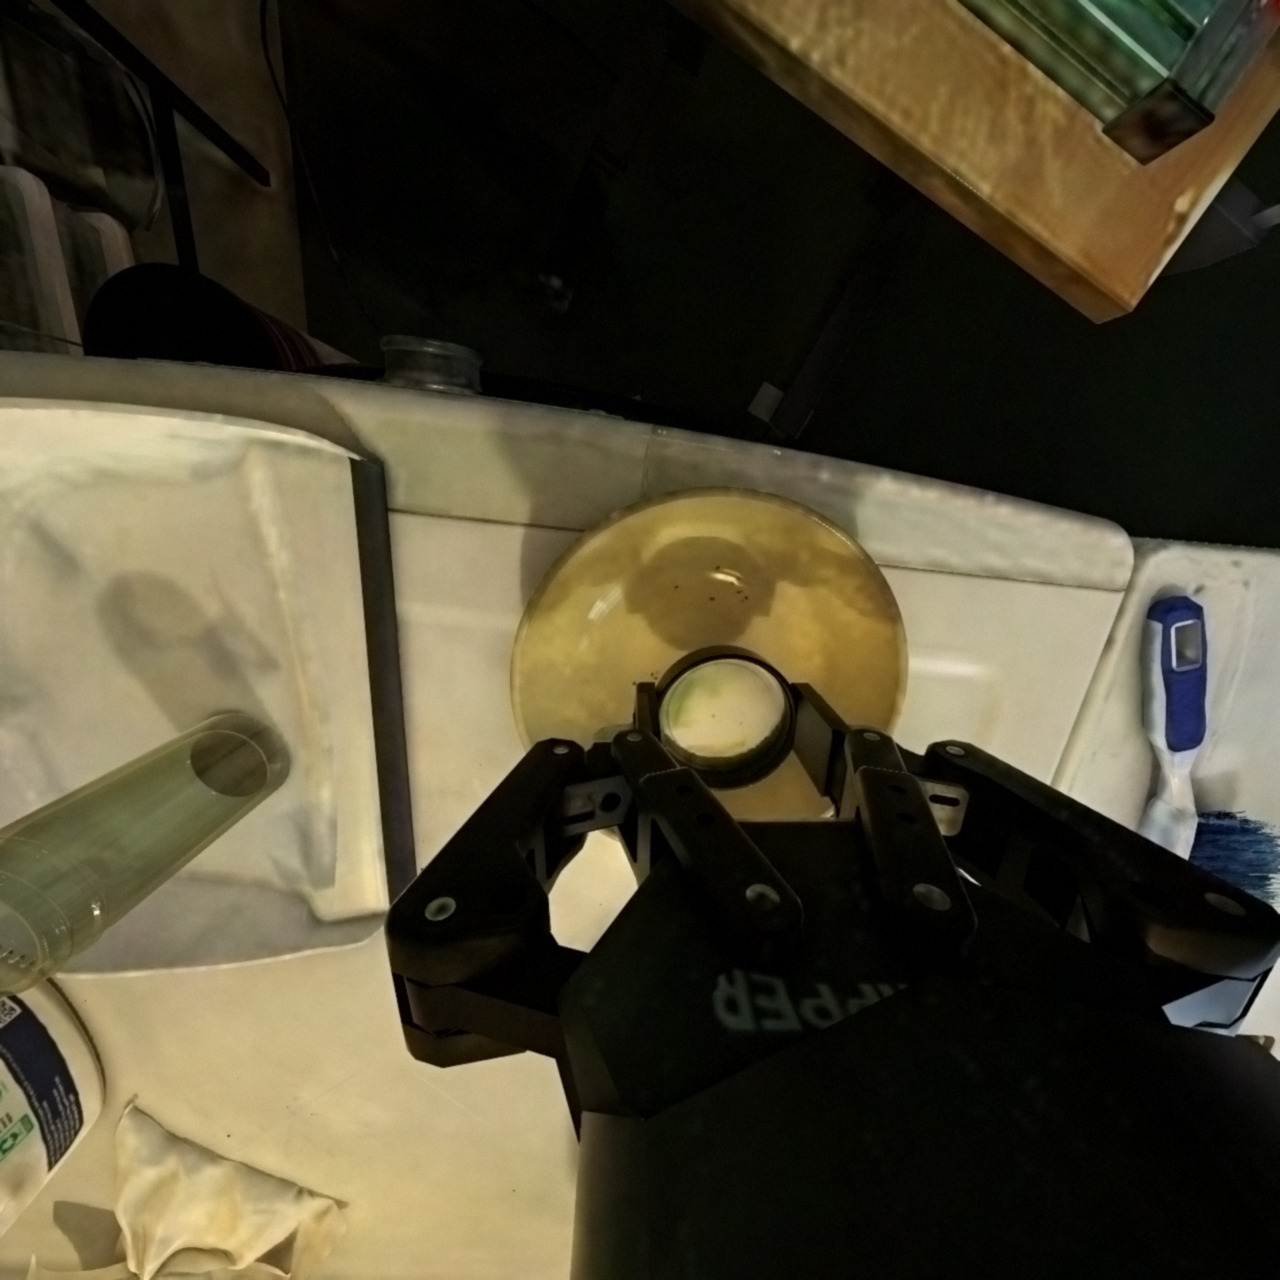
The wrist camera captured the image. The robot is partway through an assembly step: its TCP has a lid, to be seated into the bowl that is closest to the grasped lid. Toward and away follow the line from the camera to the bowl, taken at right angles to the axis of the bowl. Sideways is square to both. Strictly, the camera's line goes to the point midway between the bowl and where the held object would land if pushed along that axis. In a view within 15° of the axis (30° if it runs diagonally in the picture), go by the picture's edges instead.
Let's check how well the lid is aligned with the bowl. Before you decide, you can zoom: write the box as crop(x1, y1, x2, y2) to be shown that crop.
crop(360, 340, 1020, 1000)
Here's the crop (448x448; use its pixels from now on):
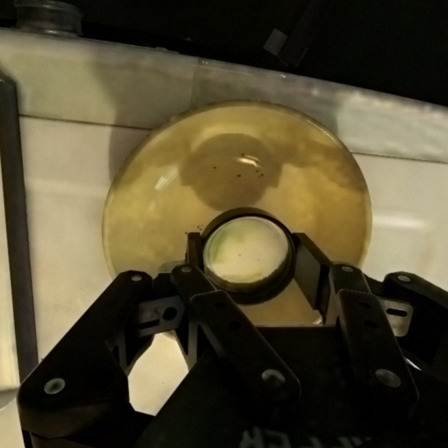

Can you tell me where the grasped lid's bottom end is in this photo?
[243, 251]

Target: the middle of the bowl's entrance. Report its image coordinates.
[236, 240]

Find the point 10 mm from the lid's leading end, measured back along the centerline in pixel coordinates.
[247, 259]

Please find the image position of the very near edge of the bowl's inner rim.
[187, 116]

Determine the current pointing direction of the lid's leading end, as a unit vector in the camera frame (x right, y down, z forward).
[-0.03, -0.27, 0.96]

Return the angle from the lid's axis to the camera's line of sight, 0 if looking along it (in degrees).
26

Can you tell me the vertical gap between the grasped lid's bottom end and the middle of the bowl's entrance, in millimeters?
2.3

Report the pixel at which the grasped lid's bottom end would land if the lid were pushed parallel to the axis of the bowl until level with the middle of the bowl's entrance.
[242, 249]

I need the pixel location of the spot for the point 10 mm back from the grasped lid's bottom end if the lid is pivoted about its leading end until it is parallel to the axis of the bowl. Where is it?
[247, 259]

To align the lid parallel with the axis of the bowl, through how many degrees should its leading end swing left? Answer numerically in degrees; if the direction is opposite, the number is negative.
-1

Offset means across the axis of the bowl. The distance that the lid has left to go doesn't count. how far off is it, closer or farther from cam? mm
farther, 6.4 mm

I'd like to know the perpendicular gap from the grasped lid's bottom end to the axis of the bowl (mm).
6.5
